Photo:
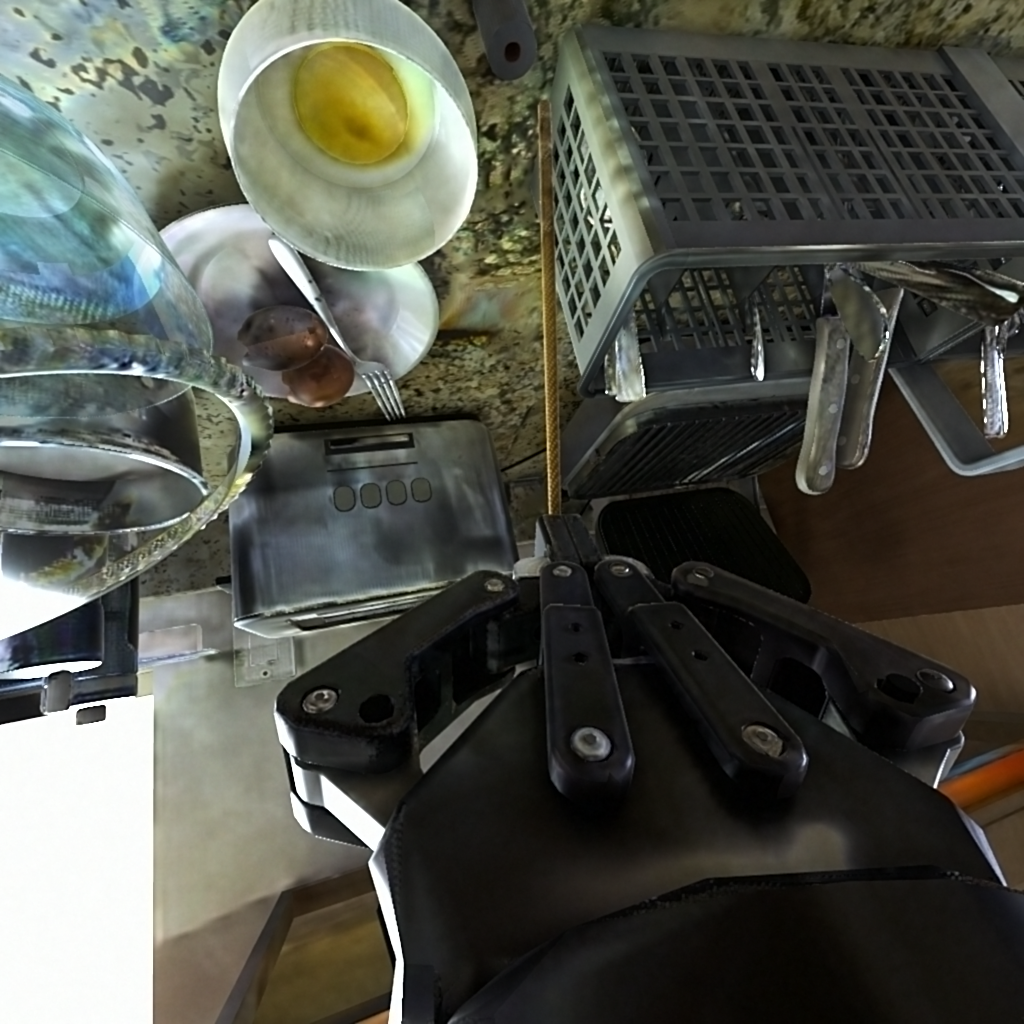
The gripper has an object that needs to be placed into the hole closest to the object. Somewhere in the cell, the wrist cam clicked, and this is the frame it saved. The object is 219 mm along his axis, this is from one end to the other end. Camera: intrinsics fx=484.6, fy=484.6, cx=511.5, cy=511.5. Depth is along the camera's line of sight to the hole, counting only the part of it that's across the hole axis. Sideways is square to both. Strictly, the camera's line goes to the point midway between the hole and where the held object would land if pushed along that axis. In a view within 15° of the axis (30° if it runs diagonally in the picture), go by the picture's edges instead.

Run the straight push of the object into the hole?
Not yet. Swing the object's rear end 13° to the right and 3° toward the viewer, pivoting on its leading end. Shift the object 5.9 mm to the left and 10.7 mm toward the viewer. Then guide it straight in.
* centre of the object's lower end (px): (544, 104)
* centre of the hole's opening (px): (512, 52)
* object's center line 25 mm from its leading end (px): (545, 156)
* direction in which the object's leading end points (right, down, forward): [-0.01, -0.99, 0.16]
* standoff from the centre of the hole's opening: 20.7 mm
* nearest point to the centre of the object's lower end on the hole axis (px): (523, 86)
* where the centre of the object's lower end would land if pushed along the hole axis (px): (533, 70)
